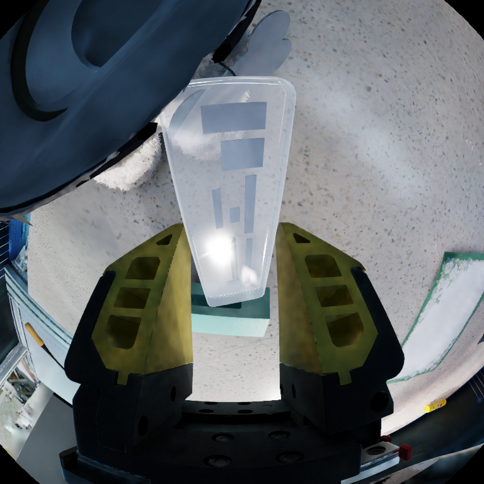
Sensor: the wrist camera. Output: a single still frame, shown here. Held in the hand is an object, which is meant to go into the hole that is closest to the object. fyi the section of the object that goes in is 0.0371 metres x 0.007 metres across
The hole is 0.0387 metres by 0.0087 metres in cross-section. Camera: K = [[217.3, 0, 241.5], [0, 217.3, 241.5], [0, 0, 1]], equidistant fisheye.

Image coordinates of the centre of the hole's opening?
(214, 301)

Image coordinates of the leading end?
(235, 298)

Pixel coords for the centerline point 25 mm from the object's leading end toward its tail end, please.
(234, 280)

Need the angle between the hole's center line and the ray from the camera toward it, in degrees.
25

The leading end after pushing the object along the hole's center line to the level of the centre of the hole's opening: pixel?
(236, 303)

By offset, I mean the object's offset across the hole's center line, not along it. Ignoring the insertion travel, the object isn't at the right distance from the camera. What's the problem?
It's too close to the camera.

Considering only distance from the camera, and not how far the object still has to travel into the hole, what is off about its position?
It is too close to the camera

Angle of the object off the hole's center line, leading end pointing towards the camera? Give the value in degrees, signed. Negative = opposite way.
-1

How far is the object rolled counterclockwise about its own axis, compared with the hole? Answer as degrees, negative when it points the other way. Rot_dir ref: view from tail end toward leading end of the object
+16

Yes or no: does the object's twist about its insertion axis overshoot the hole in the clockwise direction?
No

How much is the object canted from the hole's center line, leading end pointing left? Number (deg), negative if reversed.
-1

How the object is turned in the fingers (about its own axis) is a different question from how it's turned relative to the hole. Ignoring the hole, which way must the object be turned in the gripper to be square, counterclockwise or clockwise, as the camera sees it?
It must be turned clockwise in the gripper.

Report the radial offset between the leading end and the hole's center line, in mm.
15.3
